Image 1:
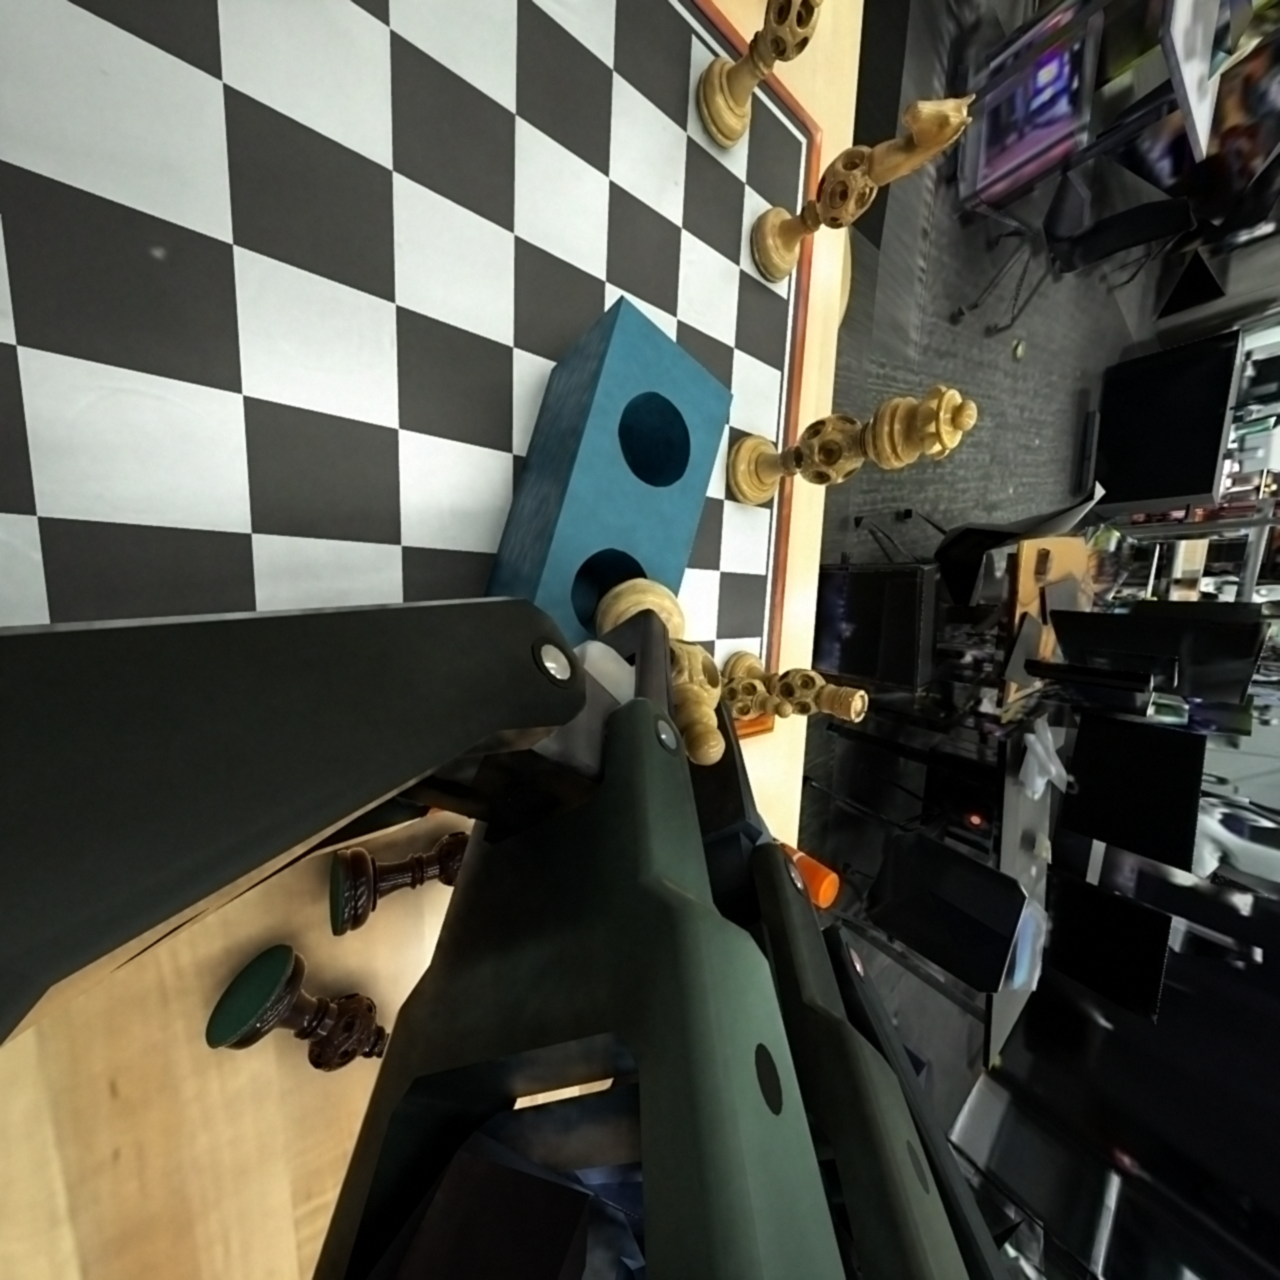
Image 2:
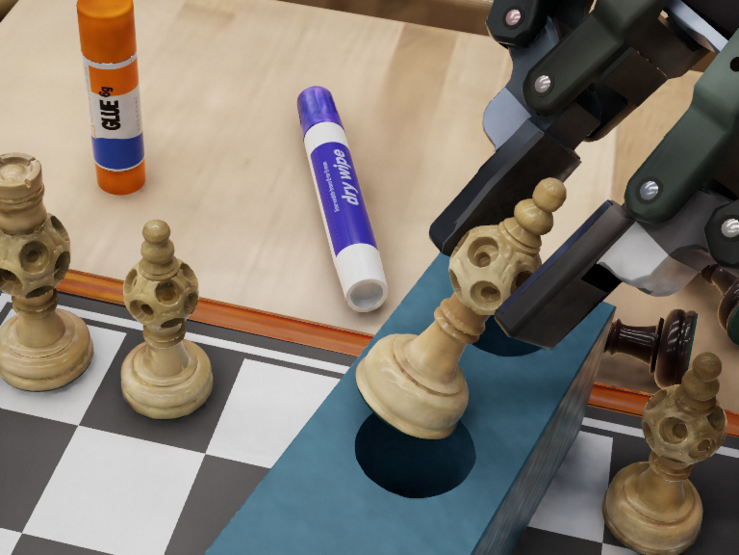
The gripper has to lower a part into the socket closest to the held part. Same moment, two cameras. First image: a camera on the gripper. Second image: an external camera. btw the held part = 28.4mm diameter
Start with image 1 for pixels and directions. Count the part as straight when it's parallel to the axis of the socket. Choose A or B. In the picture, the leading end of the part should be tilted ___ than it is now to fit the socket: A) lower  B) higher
A
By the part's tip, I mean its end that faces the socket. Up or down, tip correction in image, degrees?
Down 16°
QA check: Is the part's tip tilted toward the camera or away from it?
The tip is tilted 22° away from the camera.
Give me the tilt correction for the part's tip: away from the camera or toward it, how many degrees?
Toward the camera, 22°
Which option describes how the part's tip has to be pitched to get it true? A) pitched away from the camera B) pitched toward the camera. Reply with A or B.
B
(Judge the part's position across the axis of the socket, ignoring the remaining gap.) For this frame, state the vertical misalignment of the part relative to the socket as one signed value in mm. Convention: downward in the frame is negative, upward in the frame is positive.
-8 mm
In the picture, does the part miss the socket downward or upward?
It misses downward in the picture.
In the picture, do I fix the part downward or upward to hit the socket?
Fix it upward in the picture.
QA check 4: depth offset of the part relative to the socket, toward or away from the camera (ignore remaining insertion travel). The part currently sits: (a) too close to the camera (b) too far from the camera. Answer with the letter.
b
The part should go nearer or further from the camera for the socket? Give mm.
Nearer, 6 mm.
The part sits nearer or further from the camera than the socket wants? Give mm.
Further, 6 mm.
